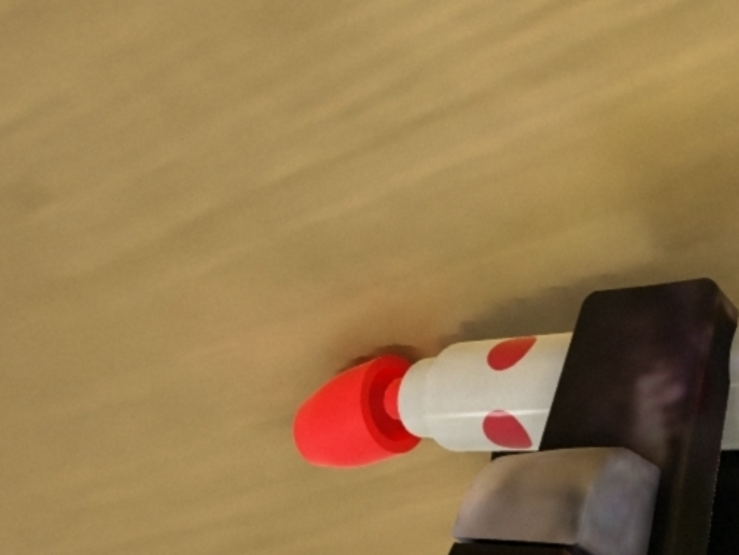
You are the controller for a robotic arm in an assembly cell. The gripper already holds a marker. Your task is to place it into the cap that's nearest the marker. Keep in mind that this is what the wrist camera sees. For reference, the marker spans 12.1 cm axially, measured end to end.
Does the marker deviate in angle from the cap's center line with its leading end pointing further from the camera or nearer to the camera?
Further
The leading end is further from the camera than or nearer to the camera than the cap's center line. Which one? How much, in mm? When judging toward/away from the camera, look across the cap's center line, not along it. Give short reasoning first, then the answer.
Leading end at (394, 398), cap at (396, 403)
Gap along the axis ≈ 3.9 mm
Pushed straight in, it lands at (377, 405)
Its miss has a component of 18.7 px nearer to the camera
Scale that way ≈ 4.05 px/mm
Offset = 18.7 / 4.05 = 4.6 mm
So: Nearer, 4.6 mm
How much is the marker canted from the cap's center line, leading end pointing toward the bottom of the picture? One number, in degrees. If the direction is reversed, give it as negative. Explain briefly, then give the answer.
Leading end at (394, 398)
50 mm back along its center line: (639, 386)
If it were straight, that would be at (642, 309)
The difference has a component of 70.5 px toward the bottom of the picture
At about 6.88 px/mm, that's 70.5 / 6.88 = 10.2 mm
Its back end leans asin(10.2 / 50) = 12° that way, so its leading end points toward the top of the picture
So: -12
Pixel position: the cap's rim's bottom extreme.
(405, 440)
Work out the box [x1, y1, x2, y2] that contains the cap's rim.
[368, 365, 421, 441]
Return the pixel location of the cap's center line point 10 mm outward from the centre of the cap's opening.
(439, 387)
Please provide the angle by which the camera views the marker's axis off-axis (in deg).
43°
